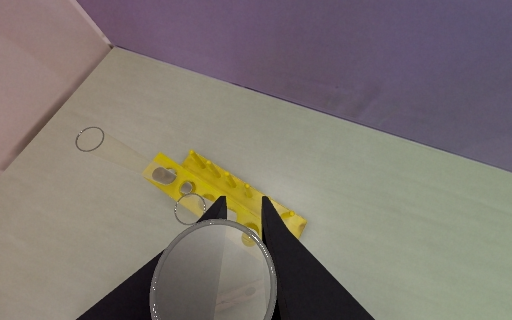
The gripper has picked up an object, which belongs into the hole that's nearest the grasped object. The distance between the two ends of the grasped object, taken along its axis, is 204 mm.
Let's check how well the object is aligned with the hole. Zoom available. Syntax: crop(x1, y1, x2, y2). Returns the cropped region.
crop(210, 200, 310, 300)
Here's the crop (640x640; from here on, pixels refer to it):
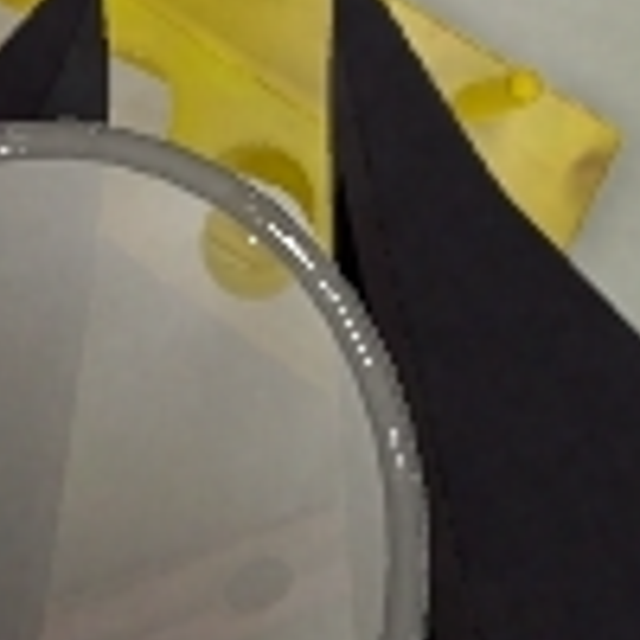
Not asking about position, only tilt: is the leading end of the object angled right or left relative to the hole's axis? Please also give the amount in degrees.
0 degrees
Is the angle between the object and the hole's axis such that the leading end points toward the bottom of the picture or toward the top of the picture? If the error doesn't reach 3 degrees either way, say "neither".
neither
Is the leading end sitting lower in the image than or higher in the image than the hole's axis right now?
lower
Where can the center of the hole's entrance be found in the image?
[256, 207]
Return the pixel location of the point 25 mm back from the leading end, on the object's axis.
[252, 244]
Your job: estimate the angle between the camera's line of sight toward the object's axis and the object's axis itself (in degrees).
2
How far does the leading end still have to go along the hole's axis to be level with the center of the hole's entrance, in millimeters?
Unclear when looking along the axis: roughly 0 to 24 mm. A look from the side would help.
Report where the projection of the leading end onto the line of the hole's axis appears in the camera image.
[255, 207]
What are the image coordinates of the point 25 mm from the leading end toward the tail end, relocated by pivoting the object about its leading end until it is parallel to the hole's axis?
[251, 246]
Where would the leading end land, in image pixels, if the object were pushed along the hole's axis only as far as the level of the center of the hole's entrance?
[257, 238]
